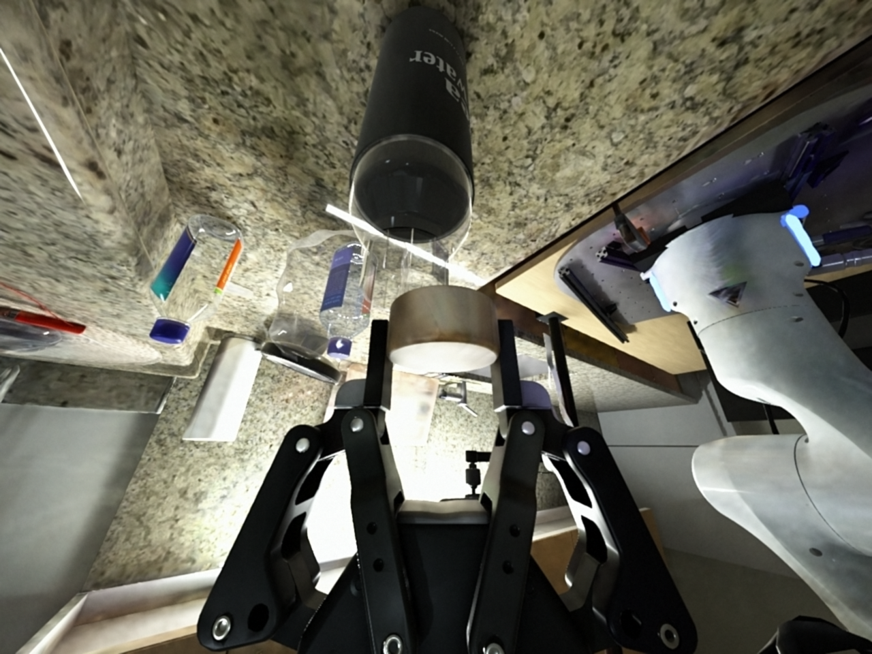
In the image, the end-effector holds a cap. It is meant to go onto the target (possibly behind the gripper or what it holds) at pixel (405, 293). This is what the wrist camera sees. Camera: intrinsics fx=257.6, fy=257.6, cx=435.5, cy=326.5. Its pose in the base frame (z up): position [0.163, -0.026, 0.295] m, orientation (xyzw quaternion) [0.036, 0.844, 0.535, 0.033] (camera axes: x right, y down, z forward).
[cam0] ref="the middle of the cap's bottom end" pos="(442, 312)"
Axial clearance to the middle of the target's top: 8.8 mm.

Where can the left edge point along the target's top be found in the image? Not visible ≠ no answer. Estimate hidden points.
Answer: (359, 291)
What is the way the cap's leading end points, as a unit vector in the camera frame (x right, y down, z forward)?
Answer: [0.01, -0.92, 0.40]
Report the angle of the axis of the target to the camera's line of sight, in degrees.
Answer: 58
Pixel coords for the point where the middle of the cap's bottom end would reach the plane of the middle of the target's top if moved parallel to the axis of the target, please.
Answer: (443, 296)
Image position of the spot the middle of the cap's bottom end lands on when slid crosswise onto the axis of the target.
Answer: (404, 309)
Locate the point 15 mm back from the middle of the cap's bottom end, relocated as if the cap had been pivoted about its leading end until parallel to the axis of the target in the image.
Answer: (442, 342)
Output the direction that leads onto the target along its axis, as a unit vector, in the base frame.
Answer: [0.00, 0.00, -1.00]
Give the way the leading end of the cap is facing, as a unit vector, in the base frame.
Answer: [0.01, -0.03, -1.00]
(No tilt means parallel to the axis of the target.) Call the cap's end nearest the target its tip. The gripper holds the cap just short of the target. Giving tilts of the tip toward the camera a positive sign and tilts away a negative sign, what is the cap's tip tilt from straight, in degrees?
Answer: +2°
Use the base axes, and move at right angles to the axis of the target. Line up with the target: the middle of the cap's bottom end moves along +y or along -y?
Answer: -y
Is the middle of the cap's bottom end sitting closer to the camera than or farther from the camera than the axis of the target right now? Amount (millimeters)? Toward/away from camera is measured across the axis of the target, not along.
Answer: 1.1 mm farther
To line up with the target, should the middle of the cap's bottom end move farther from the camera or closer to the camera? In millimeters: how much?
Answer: 1.1 mm closer
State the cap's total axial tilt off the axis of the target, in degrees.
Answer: 2
